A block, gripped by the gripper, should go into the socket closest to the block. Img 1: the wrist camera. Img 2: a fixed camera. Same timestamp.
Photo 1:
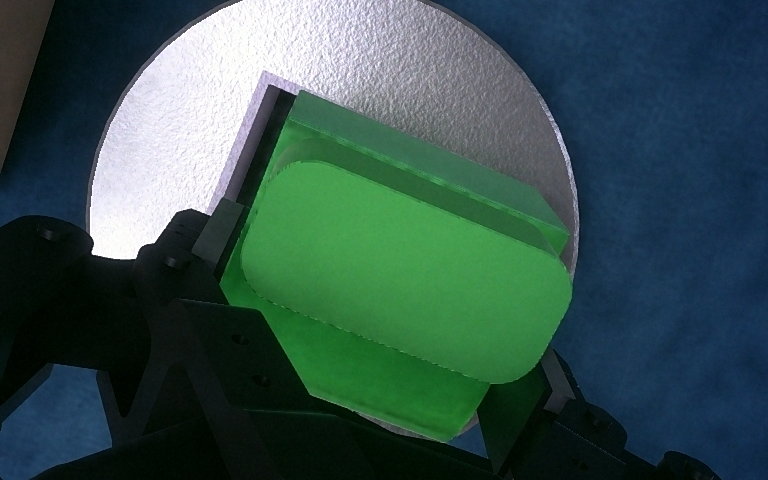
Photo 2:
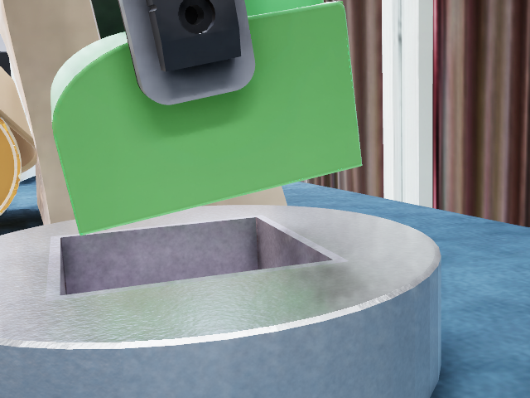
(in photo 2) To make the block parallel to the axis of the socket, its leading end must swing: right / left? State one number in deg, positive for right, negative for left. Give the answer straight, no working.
-7
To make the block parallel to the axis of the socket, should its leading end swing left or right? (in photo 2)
left
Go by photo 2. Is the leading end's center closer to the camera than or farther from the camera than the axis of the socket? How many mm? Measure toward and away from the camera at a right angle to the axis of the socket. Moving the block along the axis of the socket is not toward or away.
closer, 10.3 mm
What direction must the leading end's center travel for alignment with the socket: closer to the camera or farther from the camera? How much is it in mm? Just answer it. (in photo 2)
farther, 10.3 mm
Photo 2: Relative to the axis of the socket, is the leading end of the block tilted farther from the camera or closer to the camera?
farther
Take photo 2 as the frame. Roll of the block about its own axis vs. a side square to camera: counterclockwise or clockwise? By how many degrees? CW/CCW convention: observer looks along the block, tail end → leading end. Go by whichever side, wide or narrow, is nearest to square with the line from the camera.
counterclockwise, 10°
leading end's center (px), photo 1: x=370, y=251
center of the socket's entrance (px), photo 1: x=331, y=235
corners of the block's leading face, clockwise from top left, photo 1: x=300, y=88, x=536, y=187, x=432, y=394, x=211, y=312
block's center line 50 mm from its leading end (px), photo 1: x=374, y=339
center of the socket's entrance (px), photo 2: x=180, y=247
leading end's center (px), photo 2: x=197, y=169
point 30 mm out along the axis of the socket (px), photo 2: x=173, y=138
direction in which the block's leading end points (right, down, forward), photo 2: [0.15, 0.94, 0.30]
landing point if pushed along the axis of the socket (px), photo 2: x=202, y=254
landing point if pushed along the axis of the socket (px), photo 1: x=373, y=238
